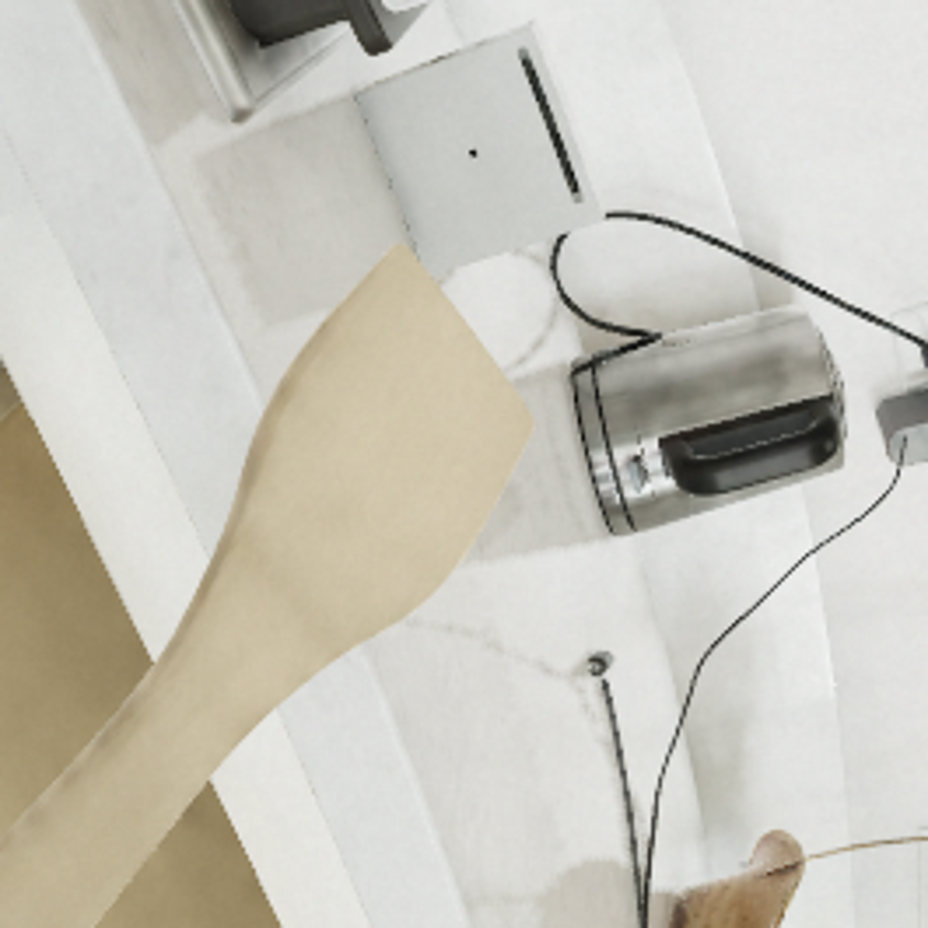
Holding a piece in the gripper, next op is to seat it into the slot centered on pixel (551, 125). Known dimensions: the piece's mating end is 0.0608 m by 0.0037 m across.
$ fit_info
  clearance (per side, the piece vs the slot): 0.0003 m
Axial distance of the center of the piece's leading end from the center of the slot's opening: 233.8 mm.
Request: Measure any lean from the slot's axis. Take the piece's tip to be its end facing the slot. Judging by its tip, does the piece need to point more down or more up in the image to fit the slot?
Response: down

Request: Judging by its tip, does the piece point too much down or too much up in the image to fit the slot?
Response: up

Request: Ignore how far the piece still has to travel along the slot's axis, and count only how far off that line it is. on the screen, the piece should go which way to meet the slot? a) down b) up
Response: b

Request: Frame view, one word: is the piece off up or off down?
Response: down

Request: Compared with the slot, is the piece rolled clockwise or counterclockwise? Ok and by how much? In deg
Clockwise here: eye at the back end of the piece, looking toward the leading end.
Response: 15.9° counterclockwise

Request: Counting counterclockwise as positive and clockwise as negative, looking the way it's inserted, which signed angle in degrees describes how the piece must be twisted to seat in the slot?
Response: -15.9°

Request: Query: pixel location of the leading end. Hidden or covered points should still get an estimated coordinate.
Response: x=470, y=331

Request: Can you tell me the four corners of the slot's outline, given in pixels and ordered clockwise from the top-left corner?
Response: x=520, y=59, x=529, y=56, x=580, y=191, x=571, y=194

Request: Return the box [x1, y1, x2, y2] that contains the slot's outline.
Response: [520, 56, 580, 194]

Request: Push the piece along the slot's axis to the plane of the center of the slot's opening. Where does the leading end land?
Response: x=532, y=162

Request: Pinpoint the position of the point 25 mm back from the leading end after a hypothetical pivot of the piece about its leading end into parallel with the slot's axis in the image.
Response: x=457, y=364
